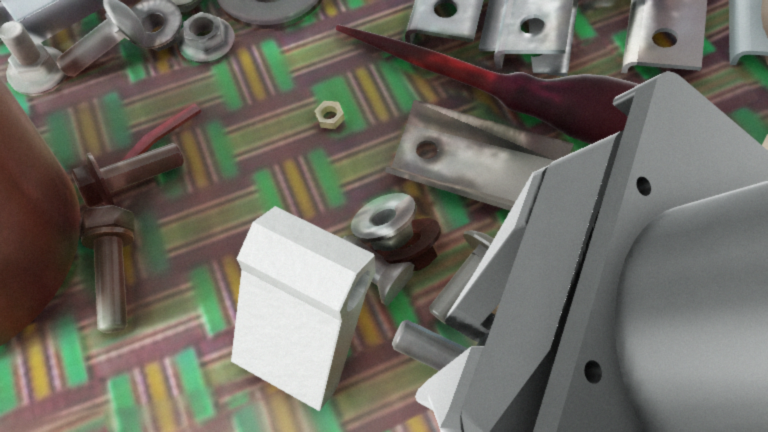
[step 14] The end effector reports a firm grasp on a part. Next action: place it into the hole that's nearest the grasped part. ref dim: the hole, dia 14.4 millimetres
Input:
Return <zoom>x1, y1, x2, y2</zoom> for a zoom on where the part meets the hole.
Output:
<zoom>270, 200, 480, 410</zoom>
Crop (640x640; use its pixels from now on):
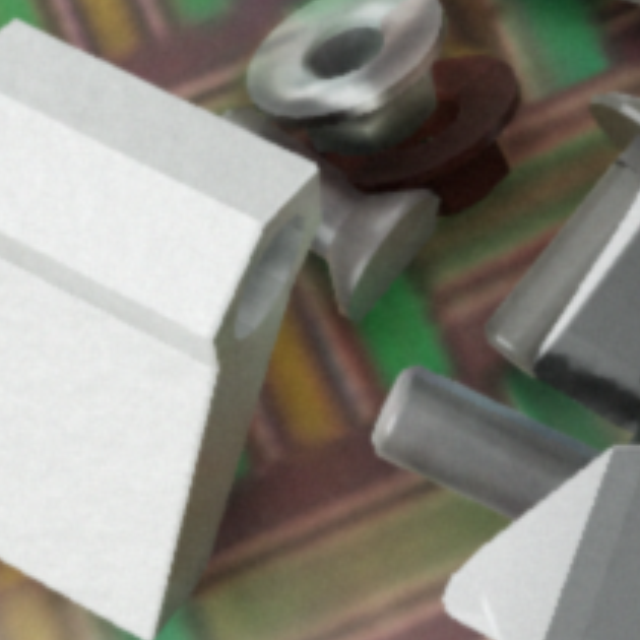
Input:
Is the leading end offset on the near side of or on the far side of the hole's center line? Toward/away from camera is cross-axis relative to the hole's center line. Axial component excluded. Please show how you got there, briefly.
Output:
Leading end at [388, 404], hole at [270, 277]
Gap along the axis ≈ 16.1 mm
Pushed straight in, it lands at [253, 335]
Its miss has a component of 11.8 px to the far side
Scale that way ≈ 2.26 px/mm
Offset = 11.8 / 2.26 = 5.2 mm
=> far side
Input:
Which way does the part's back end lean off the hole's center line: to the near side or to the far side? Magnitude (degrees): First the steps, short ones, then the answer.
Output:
If it were straight, the part would be seen about 81° from end-on
It's seen about 95° from end-on
Its back end leans 95 - 81 = 14° to the far side, so its leading end points to the near side
=> far side, 14 degrees
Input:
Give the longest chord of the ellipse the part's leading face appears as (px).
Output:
99 px
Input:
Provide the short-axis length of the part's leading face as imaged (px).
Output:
9 px
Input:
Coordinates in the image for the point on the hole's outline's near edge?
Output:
[255, 268]
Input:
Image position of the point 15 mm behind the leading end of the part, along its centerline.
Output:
[518, 466]
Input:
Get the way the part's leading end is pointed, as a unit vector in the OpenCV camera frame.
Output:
[-0.90, -0.43, 0.00]
